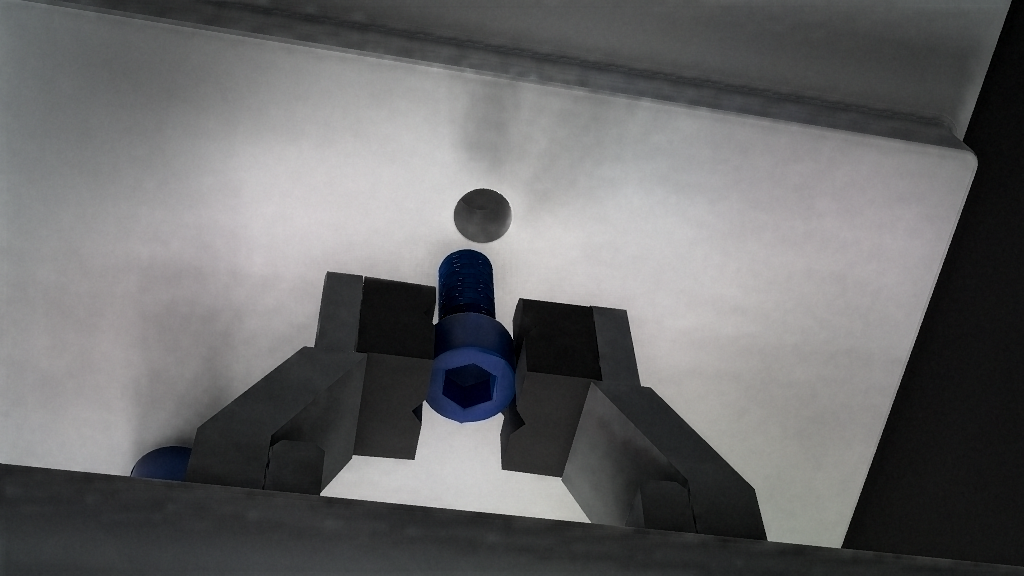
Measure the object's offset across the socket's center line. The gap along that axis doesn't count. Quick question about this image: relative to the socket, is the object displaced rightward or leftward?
It's displaced leftward.
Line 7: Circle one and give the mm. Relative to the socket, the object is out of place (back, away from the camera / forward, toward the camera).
Back, away from the camera, 4.0 mm
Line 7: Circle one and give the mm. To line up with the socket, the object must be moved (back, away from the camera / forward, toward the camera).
Forward, toward the camera, 4.0 mm
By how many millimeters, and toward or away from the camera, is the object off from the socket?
4.0 mm away from the camera.
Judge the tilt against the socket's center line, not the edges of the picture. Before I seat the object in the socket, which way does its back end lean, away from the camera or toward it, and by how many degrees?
Away from the camera, by 8 degrees.
